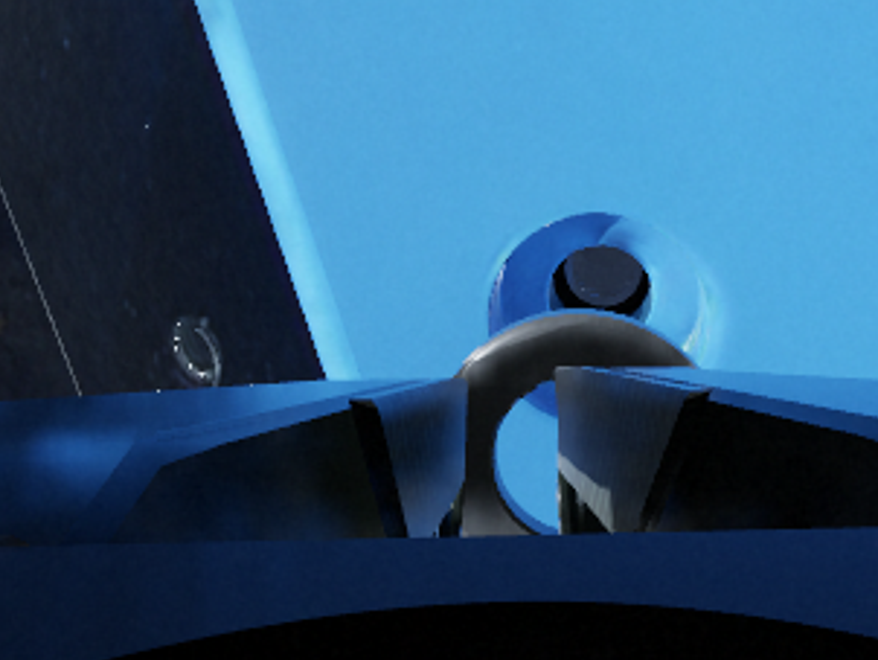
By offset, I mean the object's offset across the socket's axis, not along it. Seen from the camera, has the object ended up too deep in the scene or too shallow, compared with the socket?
Too shallow

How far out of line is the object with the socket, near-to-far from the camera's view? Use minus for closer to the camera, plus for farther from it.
-11.6 mm

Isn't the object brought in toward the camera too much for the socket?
Yes

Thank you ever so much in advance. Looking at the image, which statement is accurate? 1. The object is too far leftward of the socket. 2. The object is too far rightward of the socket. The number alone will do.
1
